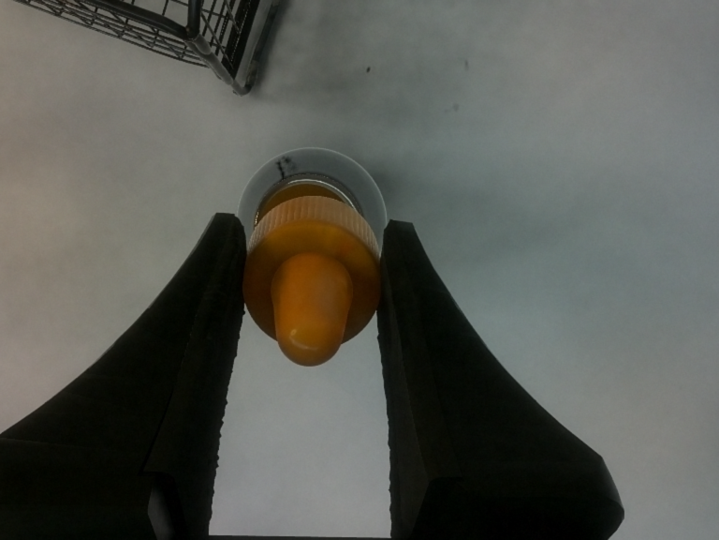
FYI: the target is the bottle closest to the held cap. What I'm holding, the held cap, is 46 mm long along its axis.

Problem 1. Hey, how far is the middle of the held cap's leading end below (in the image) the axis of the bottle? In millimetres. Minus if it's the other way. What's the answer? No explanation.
6
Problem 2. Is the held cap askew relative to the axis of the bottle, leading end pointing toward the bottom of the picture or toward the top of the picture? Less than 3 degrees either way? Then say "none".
Up
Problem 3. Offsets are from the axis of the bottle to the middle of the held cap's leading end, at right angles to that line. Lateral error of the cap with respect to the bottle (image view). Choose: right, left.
Right
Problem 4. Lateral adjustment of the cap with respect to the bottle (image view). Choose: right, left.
Left
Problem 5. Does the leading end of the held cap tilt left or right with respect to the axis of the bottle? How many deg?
0 degrees
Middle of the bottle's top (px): (306,232)
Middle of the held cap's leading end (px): (313,259)
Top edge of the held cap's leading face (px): (313,194)
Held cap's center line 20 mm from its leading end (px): (312,290)
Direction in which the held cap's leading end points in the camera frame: [-0.05, -0.34, 0.94]
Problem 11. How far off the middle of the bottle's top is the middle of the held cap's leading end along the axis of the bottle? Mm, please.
Unclear when looking along the axis: about 3 to 20 mm. A look from the side would help.
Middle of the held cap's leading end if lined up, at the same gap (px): (305,235)
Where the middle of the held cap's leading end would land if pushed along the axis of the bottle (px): (314,254)
